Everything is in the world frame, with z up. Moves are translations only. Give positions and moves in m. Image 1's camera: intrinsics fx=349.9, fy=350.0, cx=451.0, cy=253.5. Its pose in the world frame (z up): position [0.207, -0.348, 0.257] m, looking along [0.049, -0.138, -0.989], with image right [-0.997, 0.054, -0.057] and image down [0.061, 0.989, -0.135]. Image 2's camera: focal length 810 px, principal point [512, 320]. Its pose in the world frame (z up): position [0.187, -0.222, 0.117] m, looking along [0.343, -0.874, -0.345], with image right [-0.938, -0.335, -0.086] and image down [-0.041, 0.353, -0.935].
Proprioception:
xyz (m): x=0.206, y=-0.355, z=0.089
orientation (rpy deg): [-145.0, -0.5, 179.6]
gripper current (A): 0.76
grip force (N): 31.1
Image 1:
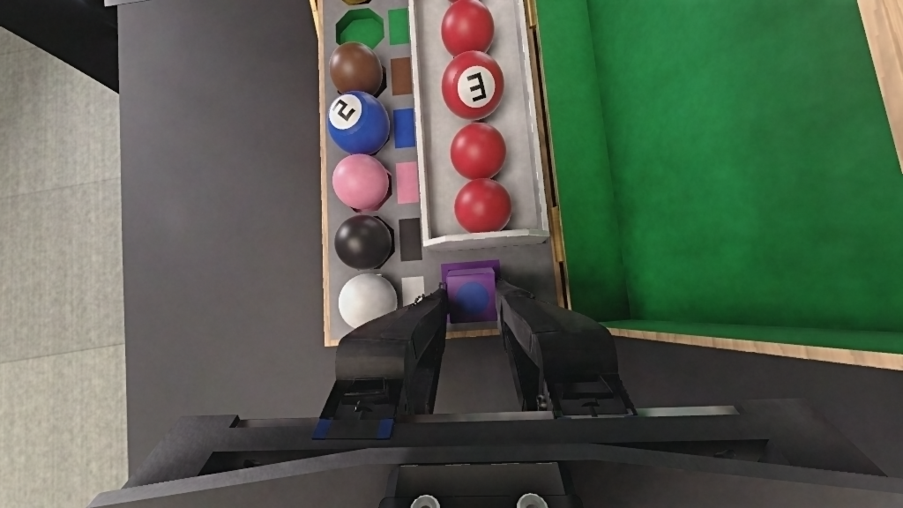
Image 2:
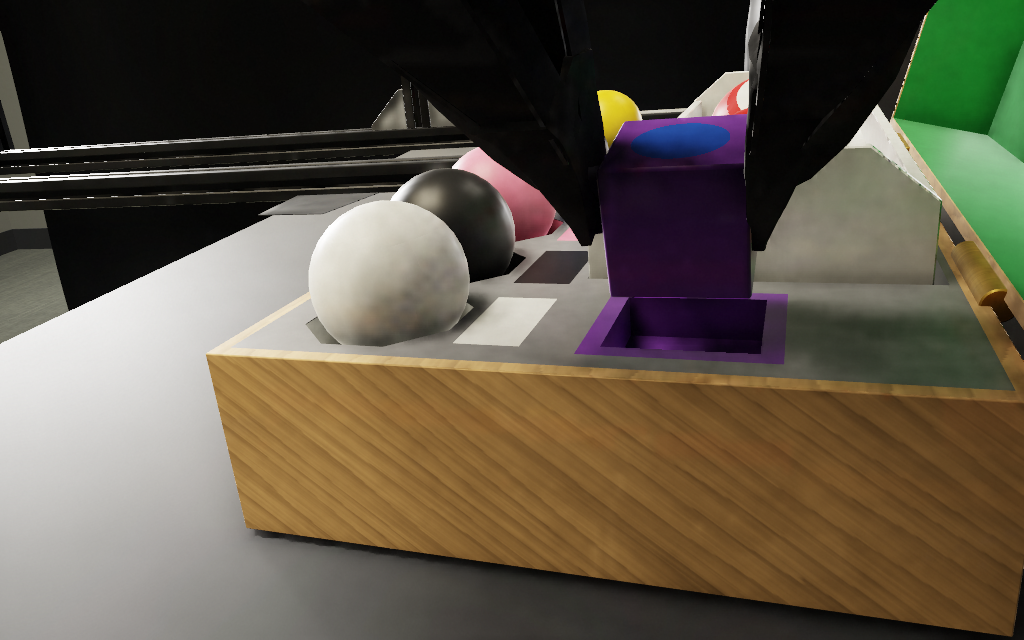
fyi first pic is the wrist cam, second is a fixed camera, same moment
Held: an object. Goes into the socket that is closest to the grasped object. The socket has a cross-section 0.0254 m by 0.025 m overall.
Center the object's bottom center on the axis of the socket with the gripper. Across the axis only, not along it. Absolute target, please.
x=0.206, y=-0.355, z=0.089
